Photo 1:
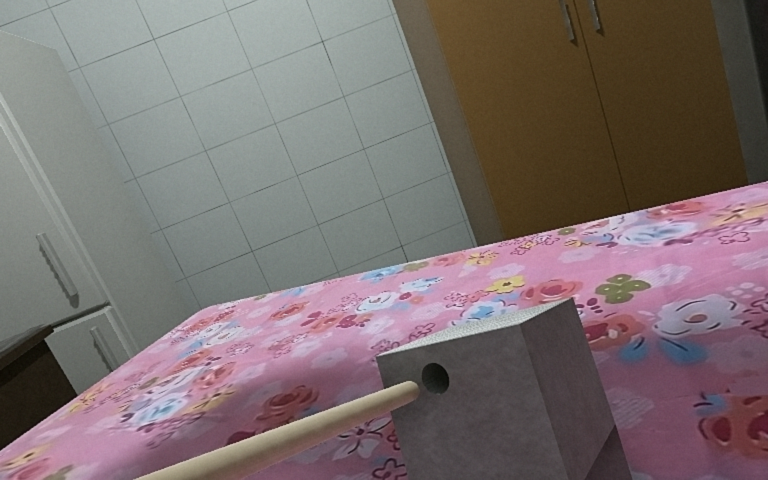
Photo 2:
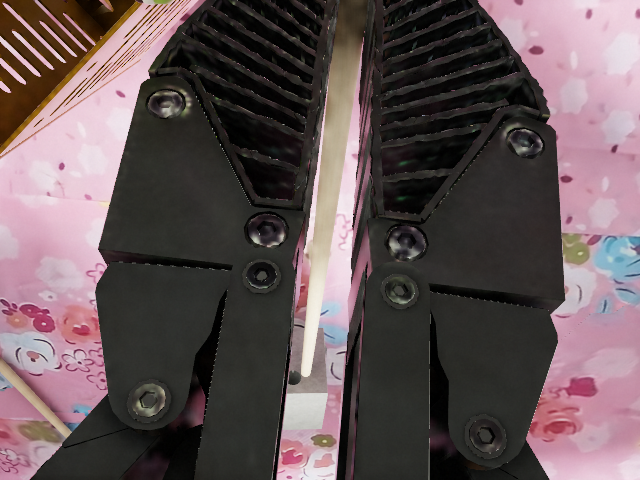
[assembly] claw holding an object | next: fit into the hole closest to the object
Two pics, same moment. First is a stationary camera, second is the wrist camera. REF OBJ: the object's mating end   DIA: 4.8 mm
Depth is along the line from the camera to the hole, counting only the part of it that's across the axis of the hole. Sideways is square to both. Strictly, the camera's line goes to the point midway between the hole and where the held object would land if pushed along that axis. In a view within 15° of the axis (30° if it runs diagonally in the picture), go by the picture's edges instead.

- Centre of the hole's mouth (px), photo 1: (435, 378)
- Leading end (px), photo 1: (413, 389)
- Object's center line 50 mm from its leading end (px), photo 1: (238, 460)
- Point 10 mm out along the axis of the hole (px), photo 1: (412, 390)
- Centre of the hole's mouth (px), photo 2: (293, 377)
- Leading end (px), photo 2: (305, 373)
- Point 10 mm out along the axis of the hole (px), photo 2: (293, 367)
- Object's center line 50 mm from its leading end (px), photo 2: (312, 322)
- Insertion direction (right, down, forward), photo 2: [-0.07, 0.63, 0.77]
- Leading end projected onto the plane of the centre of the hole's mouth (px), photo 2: (305, 374)
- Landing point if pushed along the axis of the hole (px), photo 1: (416, 387)

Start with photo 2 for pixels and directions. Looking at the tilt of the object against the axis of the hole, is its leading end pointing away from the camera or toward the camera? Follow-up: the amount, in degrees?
Away, 4°

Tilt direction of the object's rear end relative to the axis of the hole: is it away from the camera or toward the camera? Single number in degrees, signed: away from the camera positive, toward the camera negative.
-4

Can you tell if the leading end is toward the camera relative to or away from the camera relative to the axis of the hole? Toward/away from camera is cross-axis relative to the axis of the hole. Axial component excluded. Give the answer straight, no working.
Away
